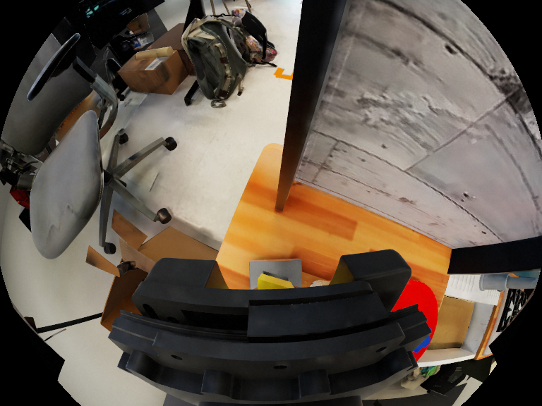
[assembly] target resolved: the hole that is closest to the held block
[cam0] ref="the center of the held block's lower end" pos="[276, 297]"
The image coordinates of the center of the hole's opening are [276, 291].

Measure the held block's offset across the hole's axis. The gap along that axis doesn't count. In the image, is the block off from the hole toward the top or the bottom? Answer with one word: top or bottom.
top
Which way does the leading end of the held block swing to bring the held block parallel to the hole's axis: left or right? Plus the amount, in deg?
left, 0.9 degrees
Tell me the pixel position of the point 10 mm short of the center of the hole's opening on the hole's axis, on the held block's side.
[276, 293]
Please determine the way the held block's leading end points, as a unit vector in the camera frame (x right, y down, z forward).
[0.02, 0.27, 0.96]
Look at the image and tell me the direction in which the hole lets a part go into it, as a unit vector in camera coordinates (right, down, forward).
[0.00, 0.22, 0.98]
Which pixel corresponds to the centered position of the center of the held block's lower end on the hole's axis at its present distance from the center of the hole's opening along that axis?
[278, 302]
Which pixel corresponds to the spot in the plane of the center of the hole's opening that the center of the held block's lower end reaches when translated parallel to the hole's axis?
[275, 287]
